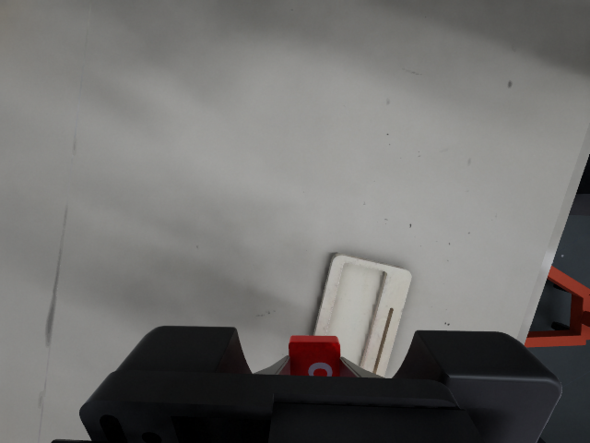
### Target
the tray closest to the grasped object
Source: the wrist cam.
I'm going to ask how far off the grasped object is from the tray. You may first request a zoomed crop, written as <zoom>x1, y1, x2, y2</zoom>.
<zoom>210, 200, 420, 410</zoom>
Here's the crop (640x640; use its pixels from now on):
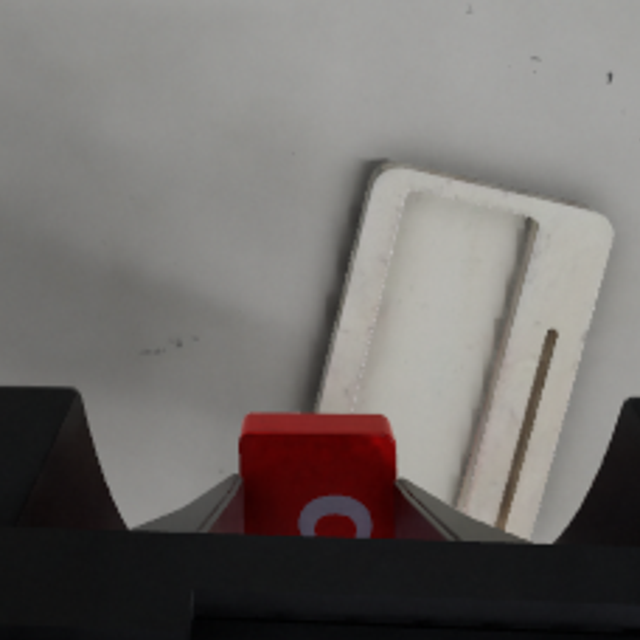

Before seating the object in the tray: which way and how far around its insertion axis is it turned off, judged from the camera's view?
counterclockwise 14.0°

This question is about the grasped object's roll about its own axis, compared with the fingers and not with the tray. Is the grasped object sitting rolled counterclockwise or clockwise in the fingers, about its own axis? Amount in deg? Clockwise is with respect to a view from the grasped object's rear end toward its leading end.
0.9° counterclockwise

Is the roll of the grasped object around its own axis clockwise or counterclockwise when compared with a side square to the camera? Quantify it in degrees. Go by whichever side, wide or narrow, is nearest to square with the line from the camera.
1.3° clockwise
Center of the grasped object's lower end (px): (317, 489)
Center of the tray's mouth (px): (425, 394)
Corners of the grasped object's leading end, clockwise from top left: (242, 411), (390, 412), (394, 568), (244, 565)
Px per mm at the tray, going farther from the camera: 3.7
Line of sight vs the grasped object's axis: 28.4°
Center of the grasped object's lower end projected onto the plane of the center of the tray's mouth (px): (314, 396)
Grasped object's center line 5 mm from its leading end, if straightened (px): (318, 505)
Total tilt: 7.2°
